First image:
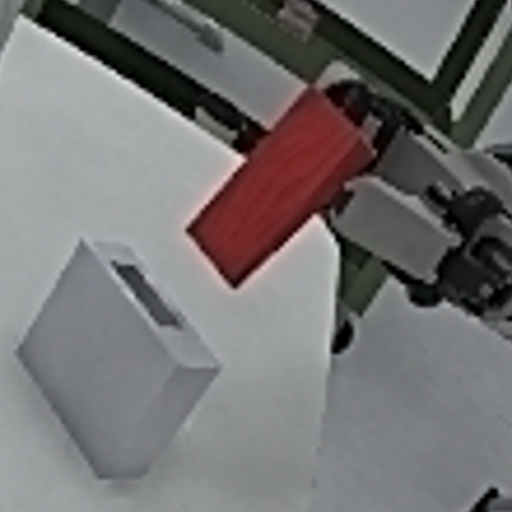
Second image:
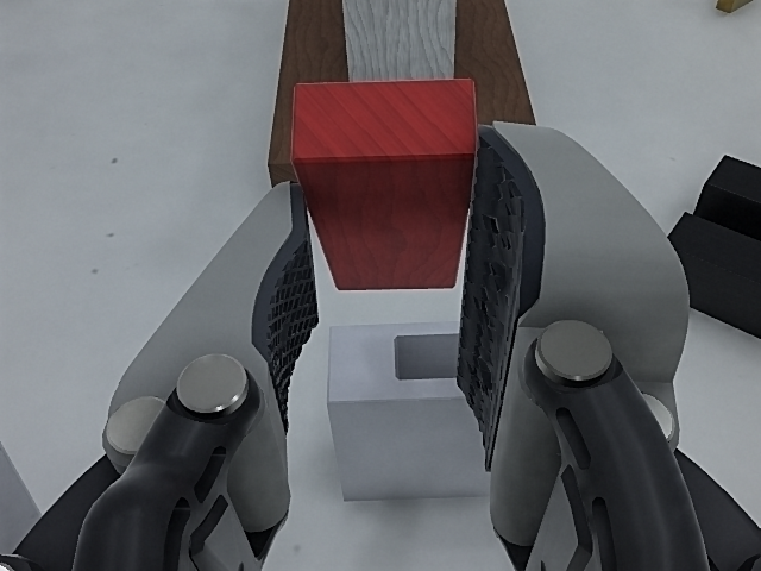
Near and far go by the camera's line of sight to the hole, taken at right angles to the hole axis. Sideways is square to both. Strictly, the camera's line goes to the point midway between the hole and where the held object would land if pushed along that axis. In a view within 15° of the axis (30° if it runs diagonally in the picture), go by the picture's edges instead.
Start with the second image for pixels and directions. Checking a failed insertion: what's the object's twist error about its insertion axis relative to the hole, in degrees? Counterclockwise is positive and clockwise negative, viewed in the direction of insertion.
-2°
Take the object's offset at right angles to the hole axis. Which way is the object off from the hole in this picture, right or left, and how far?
Left, 15.1 mm
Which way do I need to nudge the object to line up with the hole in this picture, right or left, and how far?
Right, 15.1 mm
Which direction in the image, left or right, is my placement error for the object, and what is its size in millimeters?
Left, 15.1 mm
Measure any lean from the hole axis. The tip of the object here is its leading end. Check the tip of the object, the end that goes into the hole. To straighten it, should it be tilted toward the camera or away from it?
Toward the camera
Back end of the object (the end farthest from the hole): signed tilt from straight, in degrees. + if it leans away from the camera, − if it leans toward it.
-21°
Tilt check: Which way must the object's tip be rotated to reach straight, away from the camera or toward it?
The tip must be rotated 21° toward the camera.
